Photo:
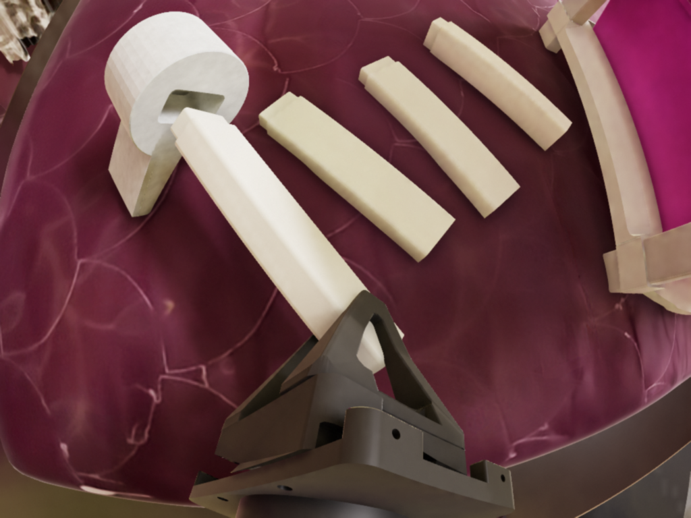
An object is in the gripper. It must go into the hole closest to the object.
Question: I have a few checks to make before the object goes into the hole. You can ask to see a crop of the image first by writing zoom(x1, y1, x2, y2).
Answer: zoom(120, 30, 390, 300)
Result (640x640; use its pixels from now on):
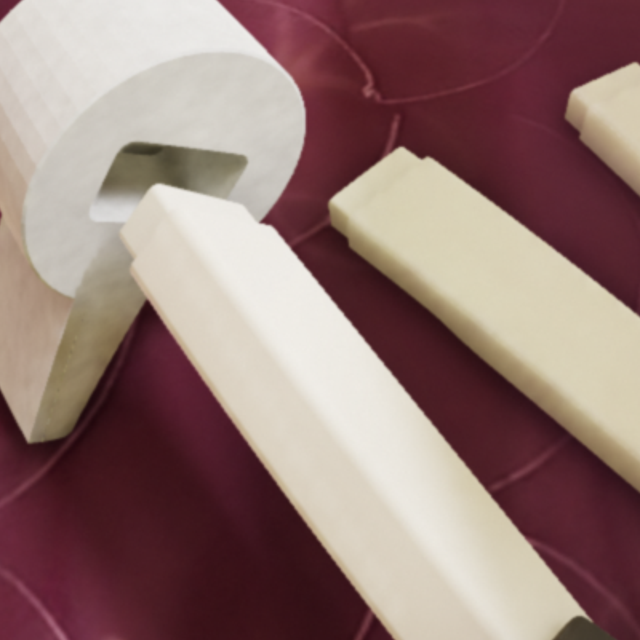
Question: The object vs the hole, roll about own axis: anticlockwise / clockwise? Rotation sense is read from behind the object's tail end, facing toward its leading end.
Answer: Clockwise
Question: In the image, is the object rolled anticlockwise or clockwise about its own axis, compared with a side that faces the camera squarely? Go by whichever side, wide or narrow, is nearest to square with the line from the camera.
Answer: Anticlockwise
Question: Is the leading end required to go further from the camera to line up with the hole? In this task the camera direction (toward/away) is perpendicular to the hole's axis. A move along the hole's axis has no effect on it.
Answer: No
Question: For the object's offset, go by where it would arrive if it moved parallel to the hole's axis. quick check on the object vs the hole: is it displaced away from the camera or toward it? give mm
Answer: away from the camera, 2 mm
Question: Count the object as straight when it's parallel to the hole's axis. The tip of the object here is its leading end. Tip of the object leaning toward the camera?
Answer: Yes
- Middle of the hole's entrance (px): [170, 186]
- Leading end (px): [183, 220]
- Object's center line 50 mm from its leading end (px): [292, 365]
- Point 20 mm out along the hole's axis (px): [207, 235]
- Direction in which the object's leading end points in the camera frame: [-0.63, -0.77, 0.10]
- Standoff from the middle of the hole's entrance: 10 mm
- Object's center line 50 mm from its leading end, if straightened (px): [289, 363]
